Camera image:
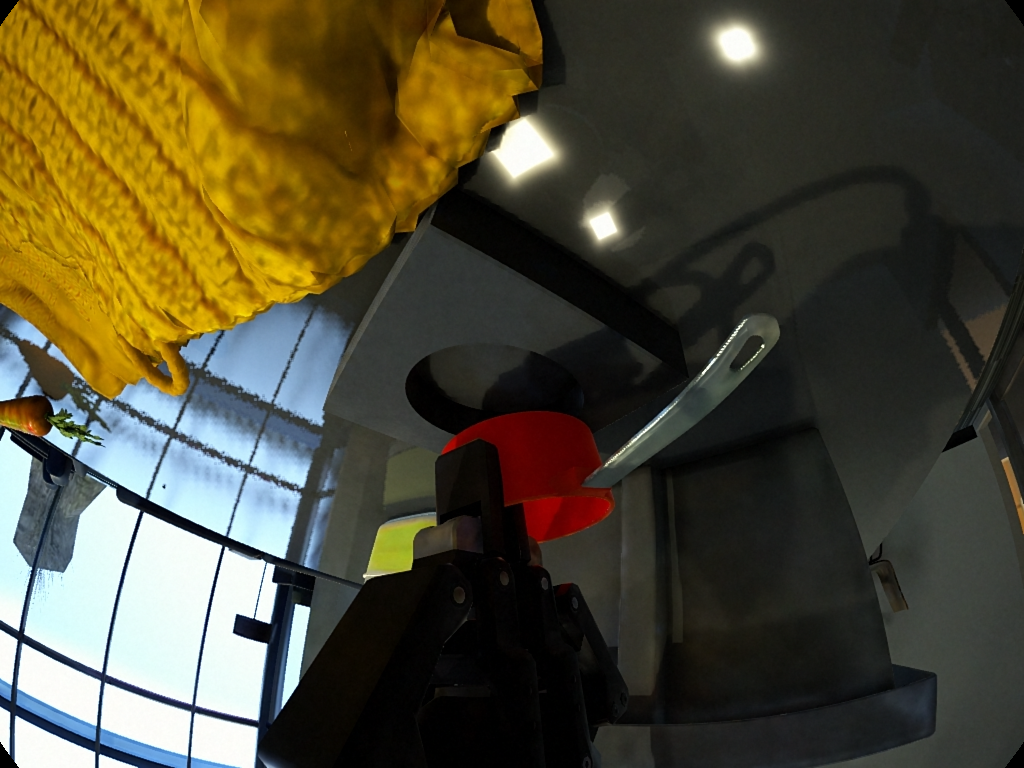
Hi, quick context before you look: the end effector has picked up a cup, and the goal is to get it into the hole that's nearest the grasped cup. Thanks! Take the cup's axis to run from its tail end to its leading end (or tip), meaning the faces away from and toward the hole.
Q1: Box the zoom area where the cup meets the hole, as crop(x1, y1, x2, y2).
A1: crop(350, 250, 710, 610)
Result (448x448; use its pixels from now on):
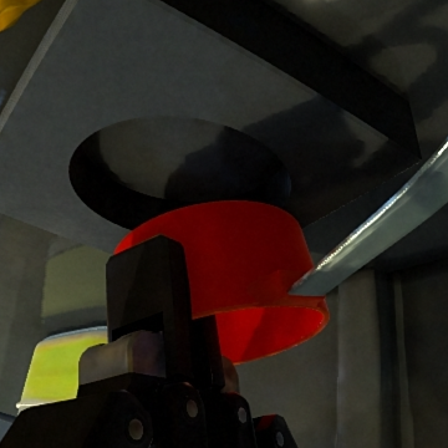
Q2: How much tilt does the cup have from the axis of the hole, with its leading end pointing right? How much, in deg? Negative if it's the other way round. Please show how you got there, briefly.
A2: Leading end at (206, 246)
30 mm back along its center line: (223, 335)
If it were straight, that would be at (200, 336)
The difference has a component of 23.0 px right
At about 3.41 px/mm, that's 23.0 / 3.41 = 6.7 mm
Its tail end leans asin(6.7 / 30) = 13° that way, so its leading end points left
Answer: -13
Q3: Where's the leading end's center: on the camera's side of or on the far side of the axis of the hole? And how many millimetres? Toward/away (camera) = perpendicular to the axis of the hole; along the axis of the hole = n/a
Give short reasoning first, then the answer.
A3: Leading end at (206, 246), hole at (178, 188)
Gap along the axis ≈ 7.1 mm
Pushed straight in, it lands at (207, 226)
Its miss has a component of 35.2 px away from the camera
Scale that way ≈ 1.68 px/mm
Offset = 35.2 / 1.68 = 21.0 mm
Answer: 21.0 mm to the far side
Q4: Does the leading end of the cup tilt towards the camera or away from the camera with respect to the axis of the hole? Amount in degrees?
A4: 0°
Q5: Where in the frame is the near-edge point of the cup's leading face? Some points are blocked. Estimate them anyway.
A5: (213, 197)
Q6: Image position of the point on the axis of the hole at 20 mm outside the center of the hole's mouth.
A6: (172, 250)
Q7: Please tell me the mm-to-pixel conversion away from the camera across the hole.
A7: 1.9
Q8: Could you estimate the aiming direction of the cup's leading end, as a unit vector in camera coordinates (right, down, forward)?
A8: [-0.16, -0.81, 0.56]
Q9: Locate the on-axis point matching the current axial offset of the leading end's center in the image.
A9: (176, 209)
